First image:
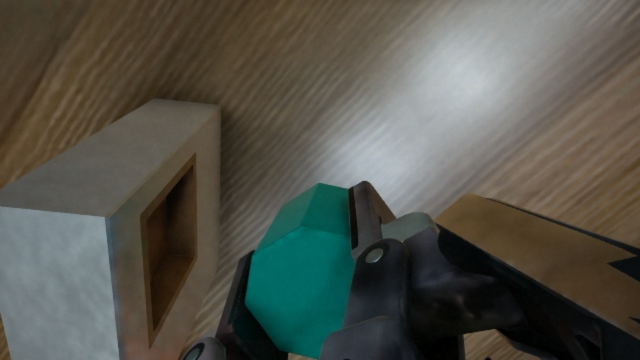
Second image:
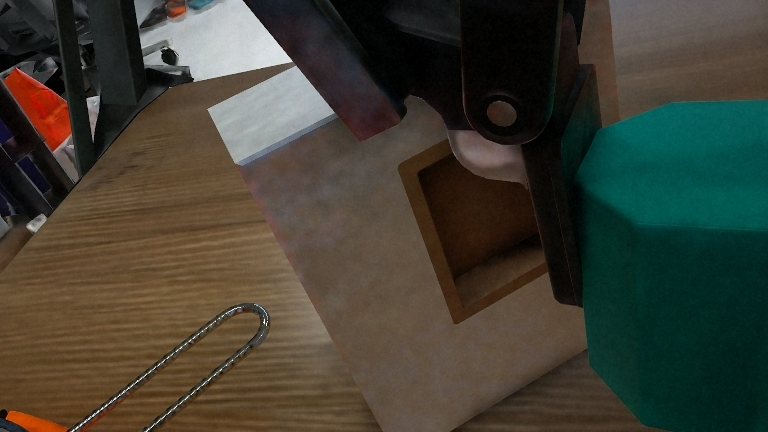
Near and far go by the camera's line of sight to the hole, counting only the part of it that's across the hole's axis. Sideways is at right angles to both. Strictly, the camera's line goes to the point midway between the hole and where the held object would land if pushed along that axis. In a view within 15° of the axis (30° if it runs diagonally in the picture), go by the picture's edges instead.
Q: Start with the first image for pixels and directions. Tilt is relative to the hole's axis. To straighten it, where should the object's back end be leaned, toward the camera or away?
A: It should be leaned away from the camera.
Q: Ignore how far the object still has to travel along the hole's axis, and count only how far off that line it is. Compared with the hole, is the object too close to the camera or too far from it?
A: Too close
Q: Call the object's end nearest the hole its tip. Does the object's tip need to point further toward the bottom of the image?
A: Yes
